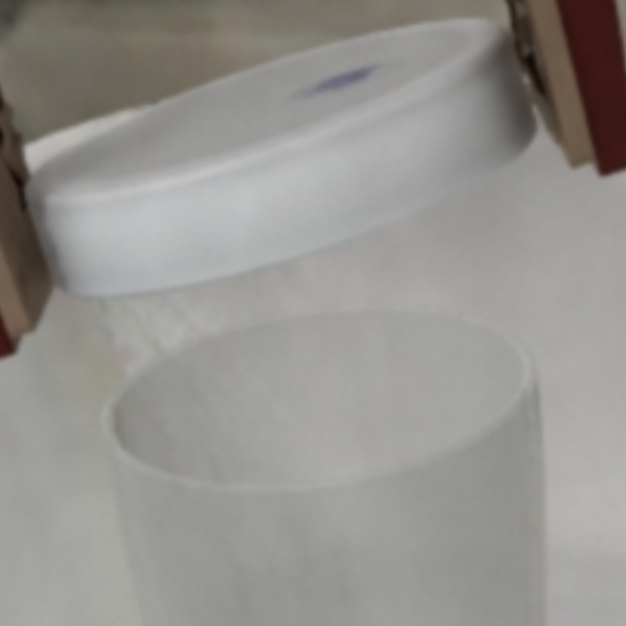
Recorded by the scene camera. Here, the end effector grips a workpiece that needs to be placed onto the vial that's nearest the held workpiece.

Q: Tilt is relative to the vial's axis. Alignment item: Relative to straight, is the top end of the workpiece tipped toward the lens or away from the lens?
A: The top end is tipped 6.3° away from the lens.
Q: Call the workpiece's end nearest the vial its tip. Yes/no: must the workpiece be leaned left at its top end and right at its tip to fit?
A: no
